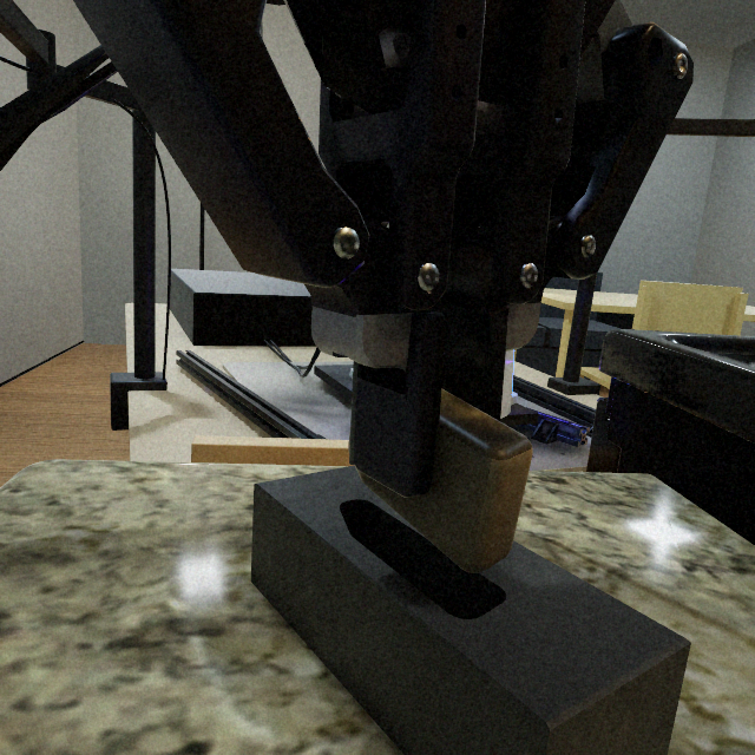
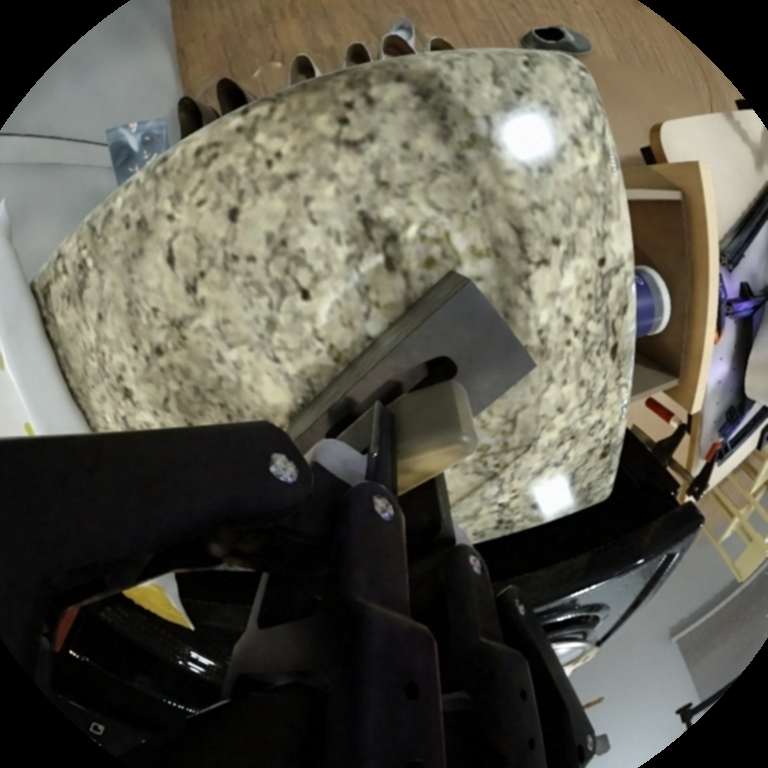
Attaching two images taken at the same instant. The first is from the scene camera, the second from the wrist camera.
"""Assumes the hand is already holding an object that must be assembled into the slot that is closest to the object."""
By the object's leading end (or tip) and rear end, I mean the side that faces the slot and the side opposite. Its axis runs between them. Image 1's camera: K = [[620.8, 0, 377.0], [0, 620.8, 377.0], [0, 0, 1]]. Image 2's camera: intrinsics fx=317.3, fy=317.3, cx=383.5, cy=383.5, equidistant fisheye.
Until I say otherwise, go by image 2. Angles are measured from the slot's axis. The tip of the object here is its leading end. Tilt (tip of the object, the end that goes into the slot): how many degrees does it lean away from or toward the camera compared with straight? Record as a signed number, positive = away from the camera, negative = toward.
-4°
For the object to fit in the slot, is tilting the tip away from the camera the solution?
Yes
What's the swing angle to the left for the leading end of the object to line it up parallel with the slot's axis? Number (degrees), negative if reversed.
6
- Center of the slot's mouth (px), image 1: (404, 549)
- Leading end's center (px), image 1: (410, 504)
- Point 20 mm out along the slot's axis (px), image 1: (411, 468)
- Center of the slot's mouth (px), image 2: (387, 406)
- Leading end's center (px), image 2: (390, 423)
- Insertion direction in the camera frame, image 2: [0.00, -0.44, 0.90]
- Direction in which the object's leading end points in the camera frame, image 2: [0.10, -0.50, 0.86]
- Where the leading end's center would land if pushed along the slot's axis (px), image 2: (389, 407)
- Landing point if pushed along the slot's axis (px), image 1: (406, 548)
